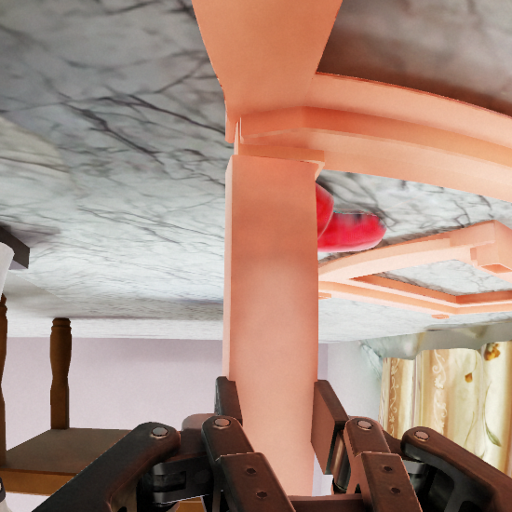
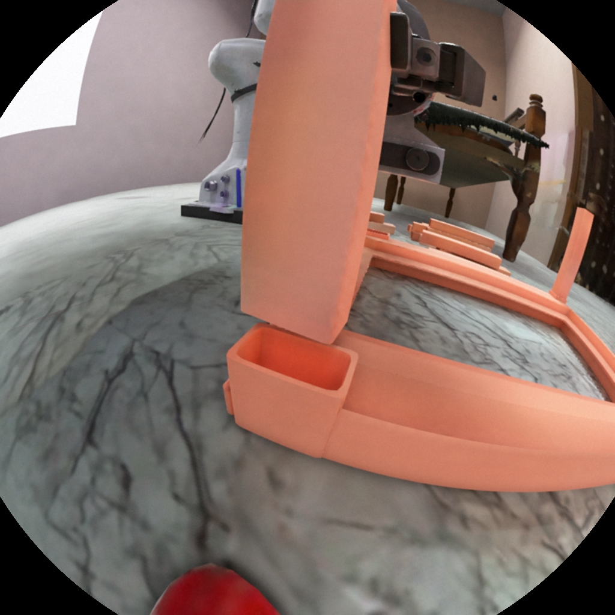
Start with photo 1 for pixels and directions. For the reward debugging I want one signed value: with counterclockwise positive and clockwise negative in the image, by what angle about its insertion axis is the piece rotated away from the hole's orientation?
-5°
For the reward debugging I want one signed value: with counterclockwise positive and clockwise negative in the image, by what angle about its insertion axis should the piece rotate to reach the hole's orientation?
5°
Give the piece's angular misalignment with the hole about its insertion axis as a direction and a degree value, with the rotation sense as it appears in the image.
clockwise 5 deg
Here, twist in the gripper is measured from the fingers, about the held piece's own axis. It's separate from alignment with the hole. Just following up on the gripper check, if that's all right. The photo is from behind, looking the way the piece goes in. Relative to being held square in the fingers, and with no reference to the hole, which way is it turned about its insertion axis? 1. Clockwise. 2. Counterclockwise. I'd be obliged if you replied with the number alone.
1
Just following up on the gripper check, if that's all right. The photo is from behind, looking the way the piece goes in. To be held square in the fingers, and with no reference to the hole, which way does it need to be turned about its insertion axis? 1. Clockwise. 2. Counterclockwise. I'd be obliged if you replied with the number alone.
2
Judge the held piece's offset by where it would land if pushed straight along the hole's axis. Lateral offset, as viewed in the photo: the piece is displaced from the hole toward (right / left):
Left
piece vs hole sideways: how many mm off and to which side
4 mm, left
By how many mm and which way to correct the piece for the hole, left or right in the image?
4 mm right
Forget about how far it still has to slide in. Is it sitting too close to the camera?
Yes
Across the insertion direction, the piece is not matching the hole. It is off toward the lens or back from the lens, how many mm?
Toward the lens, 14 mm.
